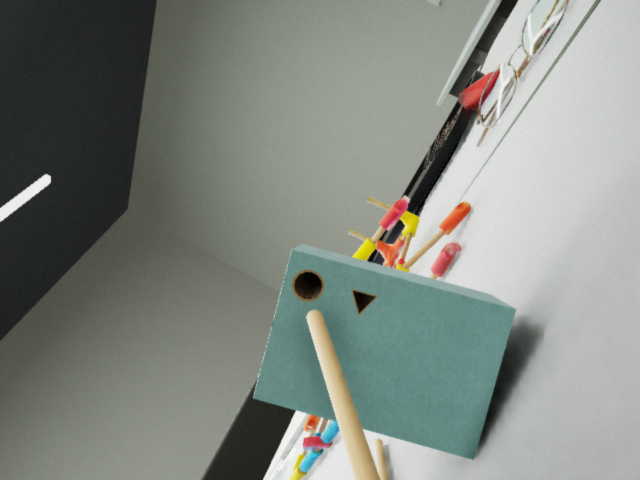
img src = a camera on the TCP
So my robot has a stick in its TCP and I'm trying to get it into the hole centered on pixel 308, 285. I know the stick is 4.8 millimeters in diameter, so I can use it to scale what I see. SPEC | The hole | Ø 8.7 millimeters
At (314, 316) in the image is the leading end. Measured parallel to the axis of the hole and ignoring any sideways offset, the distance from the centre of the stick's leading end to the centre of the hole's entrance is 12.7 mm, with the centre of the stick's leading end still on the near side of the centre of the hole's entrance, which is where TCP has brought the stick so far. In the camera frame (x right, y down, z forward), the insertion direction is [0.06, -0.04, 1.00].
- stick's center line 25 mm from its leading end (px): (329, 361)
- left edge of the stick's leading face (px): (306, 317)
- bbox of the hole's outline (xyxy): [294, 272, 322, 299]
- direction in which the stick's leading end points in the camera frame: [-0.16, -0.35, 0.92]
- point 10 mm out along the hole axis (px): (305, 289)
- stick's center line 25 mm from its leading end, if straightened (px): (307, 331)
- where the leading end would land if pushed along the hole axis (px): (317, 310)
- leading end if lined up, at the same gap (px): (304, 290)
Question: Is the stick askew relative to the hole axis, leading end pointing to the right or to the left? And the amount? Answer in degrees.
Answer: 12 degrees left
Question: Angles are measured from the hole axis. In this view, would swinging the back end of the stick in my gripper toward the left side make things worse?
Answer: No
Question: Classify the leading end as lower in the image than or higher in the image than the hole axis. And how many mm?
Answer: 7.6 mm lower
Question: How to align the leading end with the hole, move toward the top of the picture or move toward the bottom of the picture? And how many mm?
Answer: 7.6 mm up
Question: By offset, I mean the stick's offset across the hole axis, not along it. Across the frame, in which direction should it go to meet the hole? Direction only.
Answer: left
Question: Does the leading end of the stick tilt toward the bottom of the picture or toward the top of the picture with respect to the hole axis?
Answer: up
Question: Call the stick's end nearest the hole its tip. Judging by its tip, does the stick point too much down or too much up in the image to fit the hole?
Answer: up
